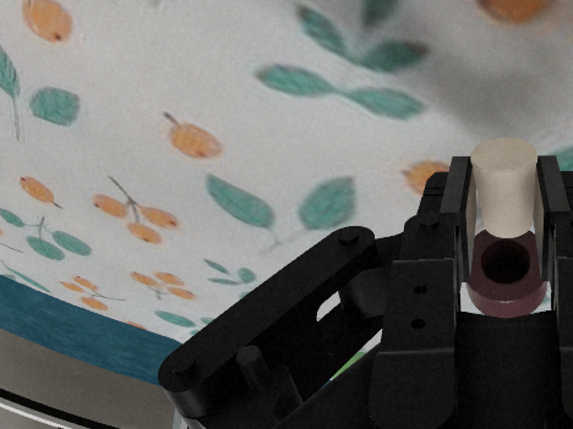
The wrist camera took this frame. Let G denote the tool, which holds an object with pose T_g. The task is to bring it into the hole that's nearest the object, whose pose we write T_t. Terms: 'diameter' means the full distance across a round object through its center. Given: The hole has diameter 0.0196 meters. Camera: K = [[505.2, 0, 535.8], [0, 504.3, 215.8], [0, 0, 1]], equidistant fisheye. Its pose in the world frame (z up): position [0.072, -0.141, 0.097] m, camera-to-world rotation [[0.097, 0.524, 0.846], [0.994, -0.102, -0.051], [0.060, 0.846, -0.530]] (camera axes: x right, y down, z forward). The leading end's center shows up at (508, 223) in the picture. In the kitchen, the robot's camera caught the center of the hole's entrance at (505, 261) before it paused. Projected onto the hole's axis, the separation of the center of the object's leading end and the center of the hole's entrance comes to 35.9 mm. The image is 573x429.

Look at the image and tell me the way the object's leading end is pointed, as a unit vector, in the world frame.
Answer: [0.93, -0.09, 0.35]

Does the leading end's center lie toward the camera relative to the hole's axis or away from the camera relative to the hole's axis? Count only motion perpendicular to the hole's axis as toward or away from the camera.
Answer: toward

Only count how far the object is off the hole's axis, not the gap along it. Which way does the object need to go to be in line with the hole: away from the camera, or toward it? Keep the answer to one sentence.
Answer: It needs to go away from the camera.

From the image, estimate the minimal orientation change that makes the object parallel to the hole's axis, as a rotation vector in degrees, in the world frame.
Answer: [2, 20, -1]

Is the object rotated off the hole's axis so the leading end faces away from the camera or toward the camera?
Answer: toward

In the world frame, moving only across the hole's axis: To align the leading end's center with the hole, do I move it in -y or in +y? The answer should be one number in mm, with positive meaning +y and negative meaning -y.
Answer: -2.0
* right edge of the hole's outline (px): (530, 259)
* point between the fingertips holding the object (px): (504, 193)
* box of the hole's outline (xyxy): [480, 239, 530, 283]
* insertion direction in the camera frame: [-0.02, 0.53, 0.85]
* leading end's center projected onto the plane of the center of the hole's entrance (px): (511, 271)
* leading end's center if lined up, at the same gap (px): (501, 212)
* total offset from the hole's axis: 4.9 mm
